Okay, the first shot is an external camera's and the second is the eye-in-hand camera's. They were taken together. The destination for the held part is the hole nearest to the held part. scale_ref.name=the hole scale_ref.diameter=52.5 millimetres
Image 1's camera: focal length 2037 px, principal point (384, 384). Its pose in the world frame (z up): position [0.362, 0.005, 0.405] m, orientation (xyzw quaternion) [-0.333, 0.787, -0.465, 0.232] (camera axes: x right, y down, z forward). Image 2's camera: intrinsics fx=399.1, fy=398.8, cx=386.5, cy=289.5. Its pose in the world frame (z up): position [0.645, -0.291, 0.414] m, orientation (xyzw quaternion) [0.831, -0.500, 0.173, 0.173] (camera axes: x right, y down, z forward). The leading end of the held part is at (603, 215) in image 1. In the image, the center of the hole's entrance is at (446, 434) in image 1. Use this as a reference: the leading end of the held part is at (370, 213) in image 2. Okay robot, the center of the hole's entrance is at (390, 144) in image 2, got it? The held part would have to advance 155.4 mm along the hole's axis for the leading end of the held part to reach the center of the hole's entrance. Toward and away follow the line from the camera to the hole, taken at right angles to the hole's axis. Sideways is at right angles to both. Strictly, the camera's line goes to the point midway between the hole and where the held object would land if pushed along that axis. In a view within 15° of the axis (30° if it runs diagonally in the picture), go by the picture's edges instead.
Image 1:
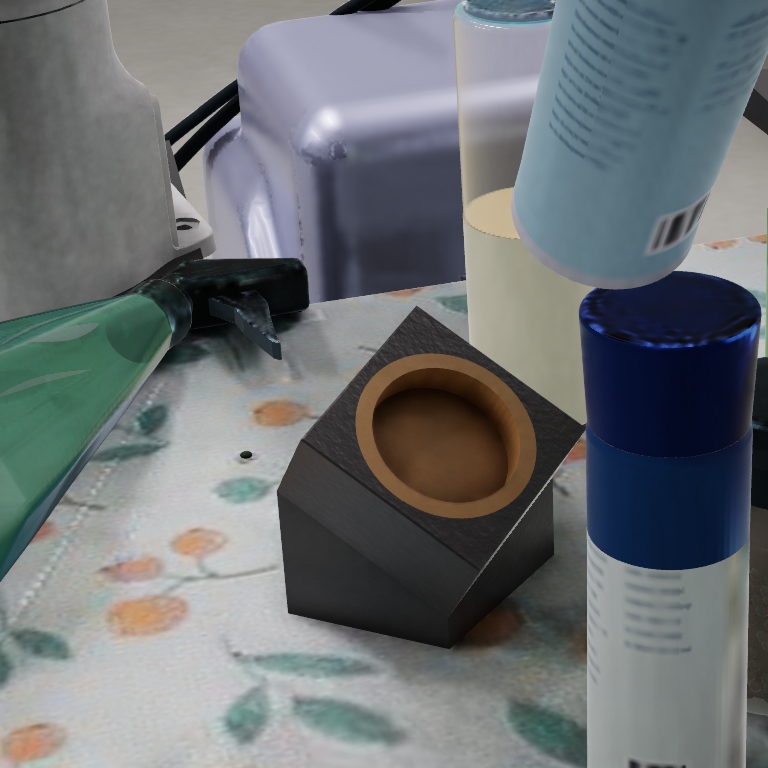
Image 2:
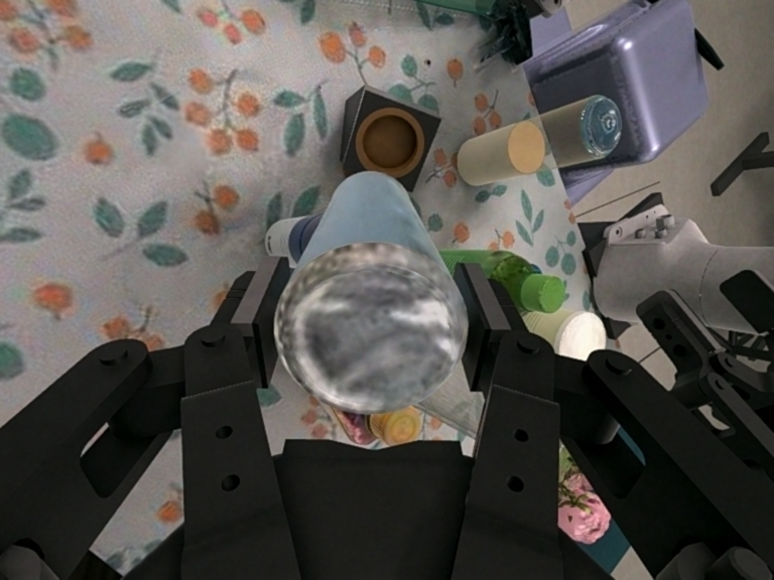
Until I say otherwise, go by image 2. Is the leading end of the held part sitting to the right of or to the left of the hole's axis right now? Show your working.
Leading end at (370, 213), hole at (390, 144)
Gap along the axis ≈ 155.4 mm
Pushed straight in, it lands at (370, 148)
Its miss has a component of 20.1 px to the left
Scale that way ≈ 1.07 px/mm
Offset = 20.1 / 1.07 = 18.8 mm
=> left
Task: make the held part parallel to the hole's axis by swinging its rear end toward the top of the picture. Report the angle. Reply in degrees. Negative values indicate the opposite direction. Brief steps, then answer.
Leading end at (370, 213)
50 mm back along its center line: (371, 237)
If it were straight, that would be at (371, 252)
The difference has a component of 14.4 px toward the top of the picture
At about 1.77 px/mm, that's 14.4 / 1.77 = 8.1 mm
Its rear end leans asin(8.1 / 50) = 9° that way, so its leading end points toward the bottom of the picture
=> -9
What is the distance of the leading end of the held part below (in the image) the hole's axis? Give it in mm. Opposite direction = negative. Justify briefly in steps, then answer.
Leading end at (370, 213), hole at (390, 144)
Gap along the axis ≈ 155.4 mm
Pushed straight in, it lands at (370, 148)
Its miss has a component of 2.9 px toward the bottom of the picture
Scale that way ≈ 1.1 px/mm
Offset = 2.9 / 1.1 = 2.6 mm
=> 2.6
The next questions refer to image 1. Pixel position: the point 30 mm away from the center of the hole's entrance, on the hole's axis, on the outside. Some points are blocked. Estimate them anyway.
(472, 389)
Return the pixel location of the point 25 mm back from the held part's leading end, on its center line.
(621, 155)
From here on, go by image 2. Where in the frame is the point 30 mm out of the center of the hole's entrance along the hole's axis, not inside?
(391, 153)
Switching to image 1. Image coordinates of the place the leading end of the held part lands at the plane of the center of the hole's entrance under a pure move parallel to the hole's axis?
(441, 482)
